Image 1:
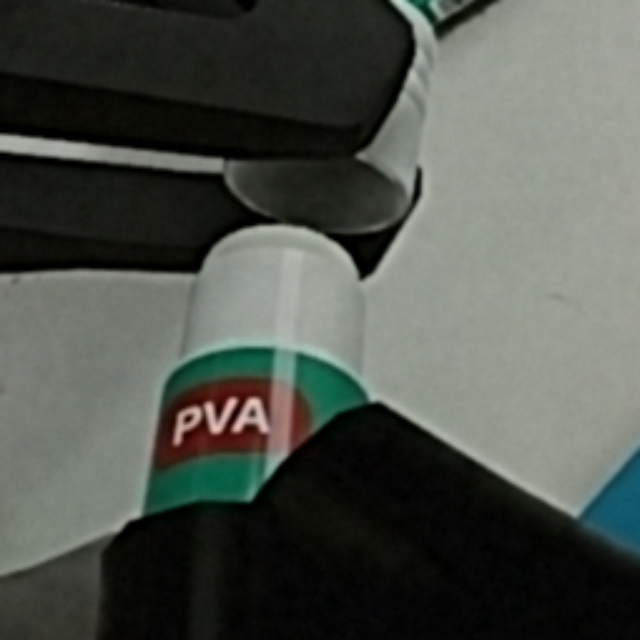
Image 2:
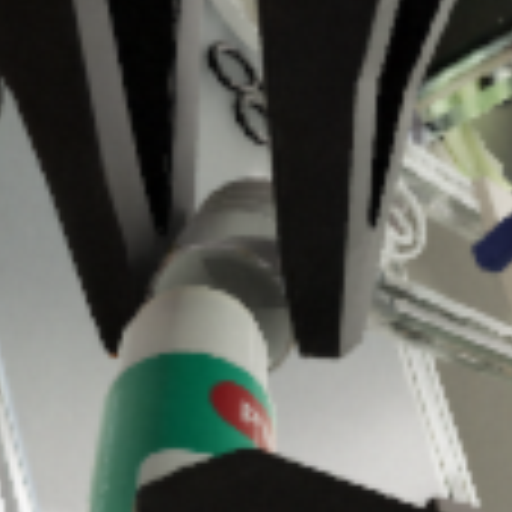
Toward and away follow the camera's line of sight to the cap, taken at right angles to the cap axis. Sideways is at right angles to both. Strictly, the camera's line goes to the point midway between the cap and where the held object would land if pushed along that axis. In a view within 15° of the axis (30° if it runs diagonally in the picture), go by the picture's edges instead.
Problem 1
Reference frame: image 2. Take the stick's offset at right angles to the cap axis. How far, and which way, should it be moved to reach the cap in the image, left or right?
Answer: 1.2 mm right
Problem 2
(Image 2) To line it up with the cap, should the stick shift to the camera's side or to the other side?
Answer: the other side
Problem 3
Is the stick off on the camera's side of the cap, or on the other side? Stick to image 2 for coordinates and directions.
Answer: the camera's side
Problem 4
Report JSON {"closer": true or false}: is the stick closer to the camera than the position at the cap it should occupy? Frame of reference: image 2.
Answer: {"closer": true}
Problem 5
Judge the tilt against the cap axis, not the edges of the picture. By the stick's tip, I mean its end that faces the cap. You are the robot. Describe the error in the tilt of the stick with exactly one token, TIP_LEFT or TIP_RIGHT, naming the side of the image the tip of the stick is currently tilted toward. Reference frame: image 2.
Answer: TIP_LEFT
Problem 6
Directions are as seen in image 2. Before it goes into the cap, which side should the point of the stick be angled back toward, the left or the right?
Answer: It should be angled back toward the right.
